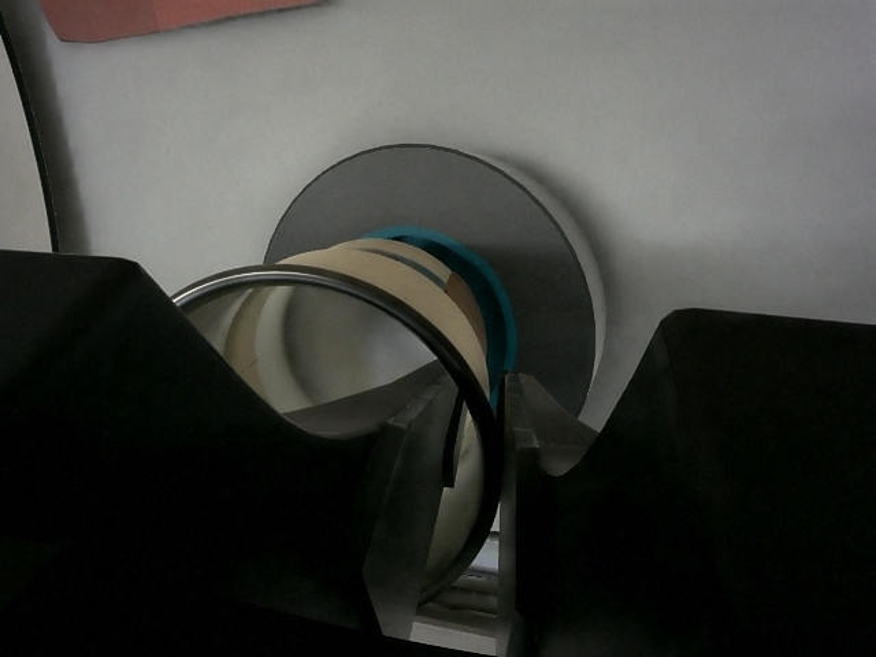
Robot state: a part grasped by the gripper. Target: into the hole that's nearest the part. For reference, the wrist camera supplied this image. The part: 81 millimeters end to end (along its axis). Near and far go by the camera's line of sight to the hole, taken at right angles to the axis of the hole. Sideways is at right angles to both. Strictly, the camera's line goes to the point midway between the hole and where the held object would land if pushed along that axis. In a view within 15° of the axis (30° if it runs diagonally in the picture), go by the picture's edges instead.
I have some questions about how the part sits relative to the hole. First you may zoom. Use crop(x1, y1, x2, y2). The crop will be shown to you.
crop(90, 50, 540, 500)
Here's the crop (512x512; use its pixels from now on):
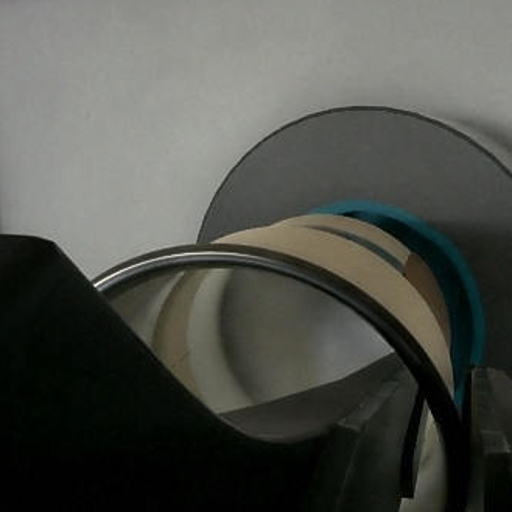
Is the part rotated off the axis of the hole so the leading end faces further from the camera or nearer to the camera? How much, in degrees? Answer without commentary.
further, 11°
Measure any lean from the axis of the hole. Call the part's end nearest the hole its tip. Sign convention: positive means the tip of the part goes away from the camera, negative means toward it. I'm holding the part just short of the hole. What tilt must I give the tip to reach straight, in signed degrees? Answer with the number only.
-11
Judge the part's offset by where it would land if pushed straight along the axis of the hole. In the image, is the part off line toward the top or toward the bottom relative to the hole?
Toward the top
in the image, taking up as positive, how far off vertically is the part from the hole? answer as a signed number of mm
+2.9 mm
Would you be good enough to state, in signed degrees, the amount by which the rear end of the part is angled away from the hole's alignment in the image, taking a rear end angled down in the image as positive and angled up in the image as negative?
+11°
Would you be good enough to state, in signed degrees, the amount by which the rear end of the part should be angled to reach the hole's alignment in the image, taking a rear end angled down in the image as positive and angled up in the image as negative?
-11°
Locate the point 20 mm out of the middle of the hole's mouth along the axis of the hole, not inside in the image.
[330, 340]
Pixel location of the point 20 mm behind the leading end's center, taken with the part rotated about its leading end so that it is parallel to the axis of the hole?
[295, 346]
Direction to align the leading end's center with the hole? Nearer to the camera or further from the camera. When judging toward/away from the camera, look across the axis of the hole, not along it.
nearer
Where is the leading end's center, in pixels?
[330, 328]
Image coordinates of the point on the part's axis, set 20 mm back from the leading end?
[314, 352]
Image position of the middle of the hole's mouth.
[360, 324]
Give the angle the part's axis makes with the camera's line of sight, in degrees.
22°
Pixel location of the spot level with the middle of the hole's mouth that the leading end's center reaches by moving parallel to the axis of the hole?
[349, 319]
